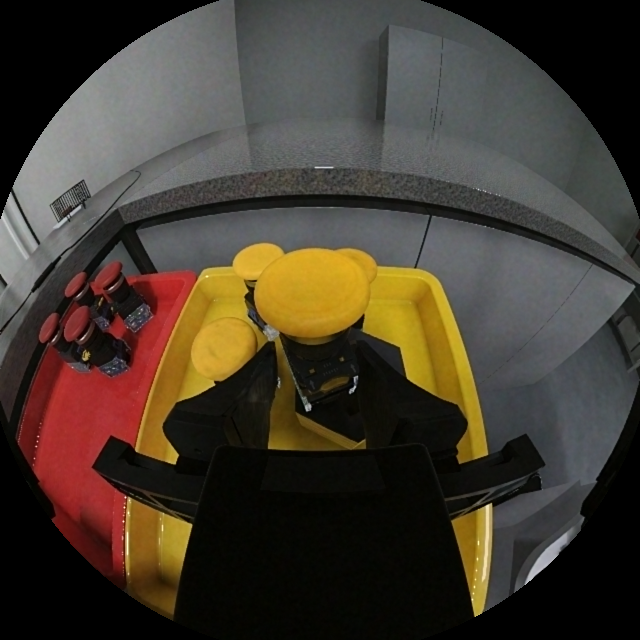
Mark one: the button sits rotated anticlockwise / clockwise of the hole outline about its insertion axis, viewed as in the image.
clockwise

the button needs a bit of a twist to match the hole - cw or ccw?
ccw

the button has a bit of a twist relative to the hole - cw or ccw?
cw

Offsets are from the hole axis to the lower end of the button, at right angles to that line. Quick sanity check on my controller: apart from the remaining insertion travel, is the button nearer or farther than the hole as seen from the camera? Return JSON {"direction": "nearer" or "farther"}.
{"direction": "nearer"}

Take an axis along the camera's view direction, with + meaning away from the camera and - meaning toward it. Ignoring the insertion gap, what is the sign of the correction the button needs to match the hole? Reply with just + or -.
+

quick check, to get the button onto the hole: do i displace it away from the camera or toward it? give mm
away from the camera, 4.4 mm

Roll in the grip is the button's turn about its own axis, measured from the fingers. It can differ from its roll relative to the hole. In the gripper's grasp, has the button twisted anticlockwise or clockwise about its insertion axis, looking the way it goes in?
Anticlockwise

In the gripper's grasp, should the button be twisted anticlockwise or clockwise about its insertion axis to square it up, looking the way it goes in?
Clockwise

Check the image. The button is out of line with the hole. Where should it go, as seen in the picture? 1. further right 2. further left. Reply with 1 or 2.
1

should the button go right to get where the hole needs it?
yes
